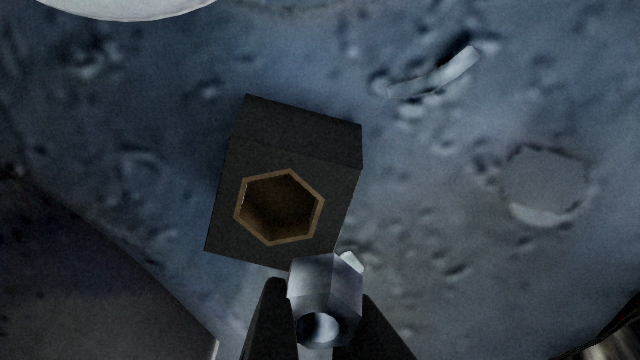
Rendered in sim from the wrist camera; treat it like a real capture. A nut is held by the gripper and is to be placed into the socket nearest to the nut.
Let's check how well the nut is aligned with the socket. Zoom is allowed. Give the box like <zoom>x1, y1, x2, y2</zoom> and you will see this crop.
<zoom>210, 90, 480, 360</zoom>
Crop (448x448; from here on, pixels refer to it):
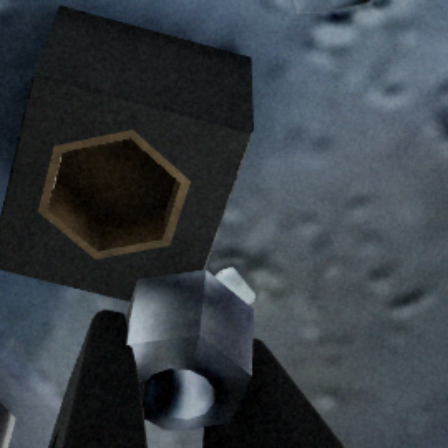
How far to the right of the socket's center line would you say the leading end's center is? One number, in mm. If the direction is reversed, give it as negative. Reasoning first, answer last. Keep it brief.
Leading end at (187, 318), socket at (113, 196)
Gap along the axis ≈ 15.1 mm
Pushed straight in, it lands at (191, 249)
Its miss has a component of 83.7 px to the right
Scale that way ≈ 7.42 px/mm
Offset = 83.7 / 7.42 = 11.3 mm
Final answer: 11.3
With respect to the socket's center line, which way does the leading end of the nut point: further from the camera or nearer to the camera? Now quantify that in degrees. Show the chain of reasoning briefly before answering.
If it were straight, the nut would be seen about 38° from end-on
It's seen about 44° from end-on
Its rear end leans 44 - 38 = 6° further from the camera, so its leading end points nearer to the camera
Final answer: Nearer, 6°
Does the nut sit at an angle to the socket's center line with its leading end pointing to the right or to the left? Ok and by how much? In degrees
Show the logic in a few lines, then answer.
Leading end at (187, 318)
10 mm back along its center line: (180, 378)
If it were straight, that would be at (183, 372)
The difference has a component of 2.2 px to the left
At about 8.61 px/mm, that's 2.2 / 8.61 = 0.3 mm
Its rear end leans asin(0.3 / 10) = 2° that way, so its leading end points to the right
Final answer: Right, 2°
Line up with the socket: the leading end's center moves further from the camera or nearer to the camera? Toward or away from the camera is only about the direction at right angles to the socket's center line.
Nearer
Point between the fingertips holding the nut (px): (166, 357)
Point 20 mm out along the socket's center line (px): (96, 286)
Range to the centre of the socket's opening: 14.2 cm
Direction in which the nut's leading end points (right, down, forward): [0.08, -0.57, 0.82]
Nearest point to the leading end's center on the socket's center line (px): (101, 262)
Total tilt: 7°
